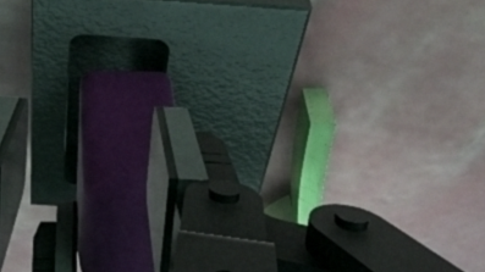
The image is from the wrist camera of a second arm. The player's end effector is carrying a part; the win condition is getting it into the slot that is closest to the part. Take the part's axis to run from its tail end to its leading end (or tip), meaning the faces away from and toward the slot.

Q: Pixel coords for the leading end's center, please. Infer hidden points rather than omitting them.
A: (120, 146)
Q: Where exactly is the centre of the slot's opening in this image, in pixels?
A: (112, 117)
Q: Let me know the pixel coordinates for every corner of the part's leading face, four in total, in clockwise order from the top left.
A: (80, 69), (172, 70), (155, 212), (76, 211)
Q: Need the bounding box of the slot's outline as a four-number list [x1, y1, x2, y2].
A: [62, 32, 171, 189]
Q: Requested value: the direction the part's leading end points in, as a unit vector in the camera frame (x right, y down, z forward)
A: [-0.04, -0.60, 0.80]
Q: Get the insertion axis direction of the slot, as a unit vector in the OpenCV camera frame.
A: [0.02, -0.61, 0.80]
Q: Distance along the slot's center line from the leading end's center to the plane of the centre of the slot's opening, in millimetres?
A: 8.1 mm
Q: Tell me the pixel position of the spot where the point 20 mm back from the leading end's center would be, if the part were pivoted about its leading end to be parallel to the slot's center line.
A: (119, 194)
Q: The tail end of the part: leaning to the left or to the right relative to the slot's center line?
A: right
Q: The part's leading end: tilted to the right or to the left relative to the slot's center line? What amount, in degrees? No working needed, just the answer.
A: left, 4°
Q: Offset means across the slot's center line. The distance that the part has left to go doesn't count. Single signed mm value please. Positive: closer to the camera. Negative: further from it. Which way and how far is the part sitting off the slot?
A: -4.9
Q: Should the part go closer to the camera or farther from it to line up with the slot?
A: Closer
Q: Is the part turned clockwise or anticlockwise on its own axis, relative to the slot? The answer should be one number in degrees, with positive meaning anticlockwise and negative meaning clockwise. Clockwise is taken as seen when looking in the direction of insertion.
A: +1
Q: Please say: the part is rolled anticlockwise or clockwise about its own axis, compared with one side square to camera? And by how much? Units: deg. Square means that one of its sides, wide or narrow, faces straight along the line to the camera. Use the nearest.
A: clockwise, 6°
